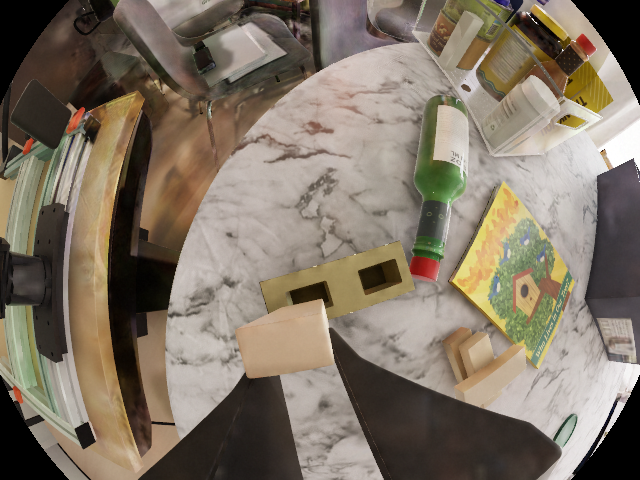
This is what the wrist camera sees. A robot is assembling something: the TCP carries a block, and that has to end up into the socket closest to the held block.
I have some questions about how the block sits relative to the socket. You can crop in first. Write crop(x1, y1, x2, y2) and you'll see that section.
crop(220, 280, 360, 420)
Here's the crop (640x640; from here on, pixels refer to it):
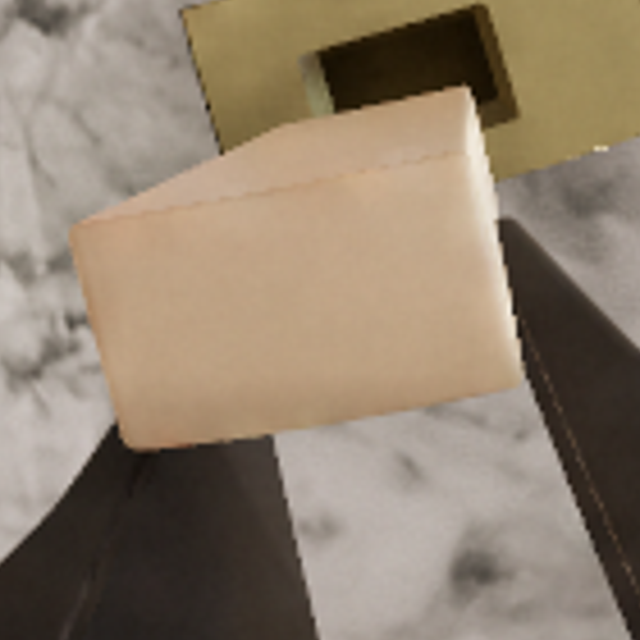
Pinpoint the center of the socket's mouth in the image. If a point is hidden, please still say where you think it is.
(408, 88)
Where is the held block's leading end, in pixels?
(385, 163)
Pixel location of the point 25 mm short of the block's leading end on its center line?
(366, 192)
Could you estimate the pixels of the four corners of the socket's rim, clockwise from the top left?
(295, 56), (486, 0), (521, 118), (331, 173)
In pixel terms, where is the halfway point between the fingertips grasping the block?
(386, 323)
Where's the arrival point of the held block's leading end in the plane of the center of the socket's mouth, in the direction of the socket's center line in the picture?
(386, 153)
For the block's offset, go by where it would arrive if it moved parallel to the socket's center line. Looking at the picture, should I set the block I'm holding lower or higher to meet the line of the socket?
higher
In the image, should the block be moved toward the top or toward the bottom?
Top
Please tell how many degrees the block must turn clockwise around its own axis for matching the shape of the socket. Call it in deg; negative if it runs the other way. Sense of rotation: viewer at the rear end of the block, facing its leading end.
-3
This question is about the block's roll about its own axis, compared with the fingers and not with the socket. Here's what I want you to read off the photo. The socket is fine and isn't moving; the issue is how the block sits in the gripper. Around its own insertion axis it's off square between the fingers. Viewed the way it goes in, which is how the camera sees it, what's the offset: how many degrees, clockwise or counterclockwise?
6 degrees clockwise
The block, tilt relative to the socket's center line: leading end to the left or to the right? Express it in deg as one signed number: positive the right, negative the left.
3
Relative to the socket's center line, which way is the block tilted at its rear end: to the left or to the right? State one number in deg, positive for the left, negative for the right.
3
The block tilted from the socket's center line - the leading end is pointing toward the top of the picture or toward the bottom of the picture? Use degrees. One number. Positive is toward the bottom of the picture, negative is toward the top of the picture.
1
